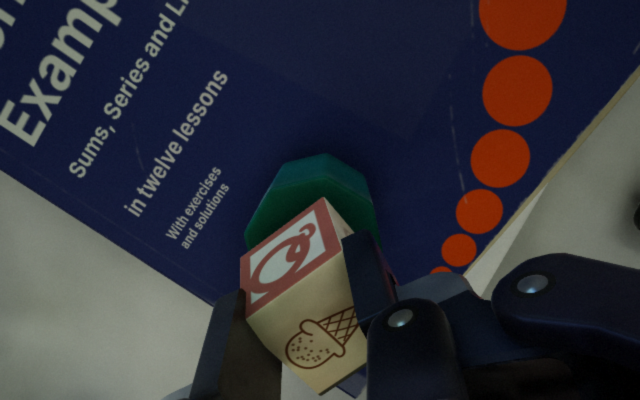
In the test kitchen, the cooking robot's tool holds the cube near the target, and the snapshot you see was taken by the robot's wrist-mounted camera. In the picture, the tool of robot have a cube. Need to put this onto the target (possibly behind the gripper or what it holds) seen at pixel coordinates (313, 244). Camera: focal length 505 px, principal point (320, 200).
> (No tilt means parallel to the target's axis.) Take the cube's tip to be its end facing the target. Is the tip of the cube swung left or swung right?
It's swung left.

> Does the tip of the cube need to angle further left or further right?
Further right

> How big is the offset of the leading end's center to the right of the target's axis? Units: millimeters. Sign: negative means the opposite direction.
0.9

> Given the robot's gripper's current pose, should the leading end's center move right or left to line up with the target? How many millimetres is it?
left, 0.9 mm

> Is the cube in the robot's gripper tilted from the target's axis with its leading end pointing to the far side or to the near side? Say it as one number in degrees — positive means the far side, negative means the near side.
-10

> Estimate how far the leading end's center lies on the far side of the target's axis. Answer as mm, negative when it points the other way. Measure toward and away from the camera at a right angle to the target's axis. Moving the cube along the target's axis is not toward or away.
4.1

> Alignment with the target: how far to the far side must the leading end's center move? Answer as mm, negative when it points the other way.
-4.1

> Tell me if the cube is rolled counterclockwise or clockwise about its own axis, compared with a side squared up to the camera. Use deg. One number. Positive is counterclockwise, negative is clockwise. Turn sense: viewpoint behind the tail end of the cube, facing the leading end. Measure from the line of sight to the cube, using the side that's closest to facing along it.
25

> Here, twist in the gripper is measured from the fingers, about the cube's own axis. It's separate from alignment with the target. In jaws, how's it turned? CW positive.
-11°

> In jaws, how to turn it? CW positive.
+11°

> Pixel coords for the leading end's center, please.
(314, 263)

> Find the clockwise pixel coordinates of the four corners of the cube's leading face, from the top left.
(239, 257), (323, 195), (386, 269), (307, 324)

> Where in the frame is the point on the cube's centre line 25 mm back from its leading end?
(328, 319)

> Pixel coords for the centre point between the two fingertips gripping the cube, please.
(311, 297)

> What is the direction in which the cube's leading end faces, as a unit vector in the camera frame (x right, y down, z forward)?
[-0.14, -0.42, 0.90]

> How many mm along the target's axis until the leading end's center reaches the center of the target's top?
4.1 mm

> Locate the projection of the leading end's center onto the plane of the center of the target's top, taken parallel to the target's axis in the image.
(315, 258)

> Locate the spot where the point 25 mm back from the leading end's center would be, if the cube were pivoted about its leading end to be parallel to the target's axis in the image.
(312, 303)
